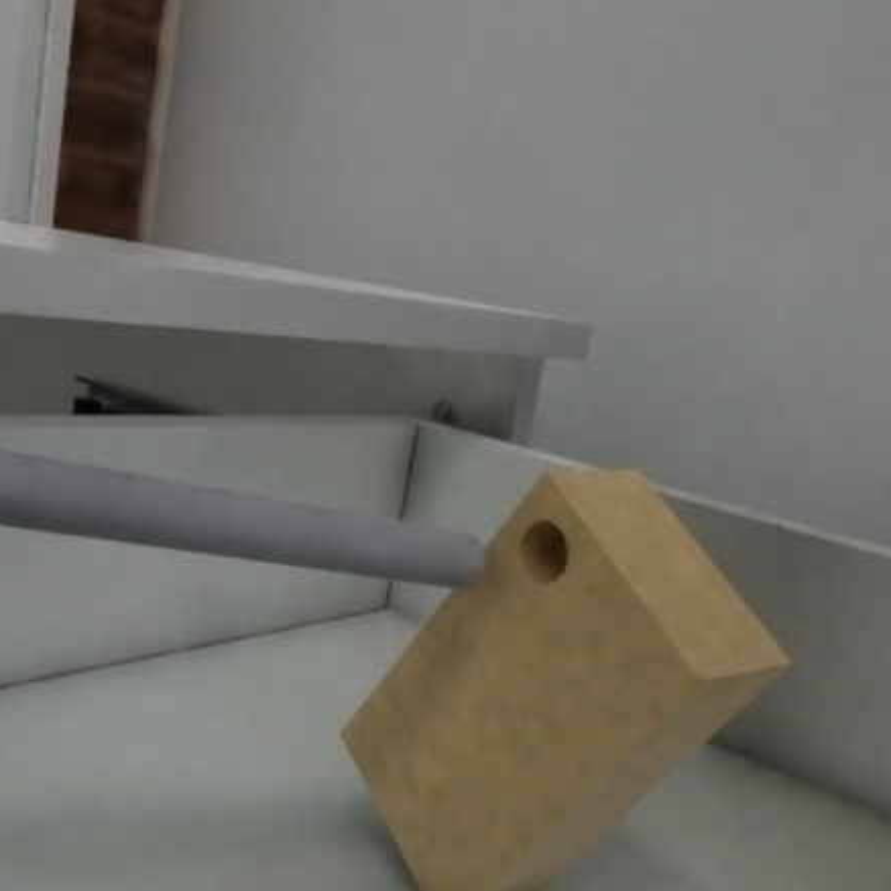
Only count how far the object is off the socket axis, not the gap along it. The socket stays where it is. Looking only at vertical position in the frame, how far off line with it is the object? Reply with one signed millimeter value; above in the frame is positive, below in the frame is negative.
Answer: -1 mm

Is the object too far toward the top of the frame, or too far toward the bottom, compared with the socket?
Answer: Too far toward the bottom

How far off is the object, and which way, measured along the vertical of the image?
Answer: 1 mm toward the bottom

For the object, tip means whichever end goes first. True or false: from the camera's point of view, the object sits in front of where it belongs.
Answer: False

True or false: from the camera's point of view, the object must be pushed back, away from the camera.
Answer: False

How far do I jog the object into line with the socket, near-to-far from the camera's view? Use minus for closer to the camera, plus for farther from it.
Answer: -9 mm

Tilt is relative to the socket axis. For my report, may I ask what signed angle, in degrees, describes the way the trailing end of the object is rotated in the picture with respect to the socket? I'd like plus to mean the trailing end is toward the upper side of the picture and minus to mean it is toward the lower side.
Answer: +10°

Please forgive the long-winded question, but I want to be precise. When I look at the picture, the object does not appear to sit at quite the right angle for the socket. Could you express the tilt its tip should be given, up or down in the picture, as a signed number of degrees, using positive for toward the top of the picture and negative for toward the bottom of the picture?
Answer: +10°

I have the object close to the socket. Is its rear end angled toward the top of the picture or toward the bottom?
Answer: Top

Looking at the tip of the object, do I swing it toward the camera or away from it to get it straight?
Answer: Away

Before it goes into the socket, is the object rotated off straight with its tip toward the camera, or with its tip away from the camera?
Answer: It's rotated with its tip toward the camera.
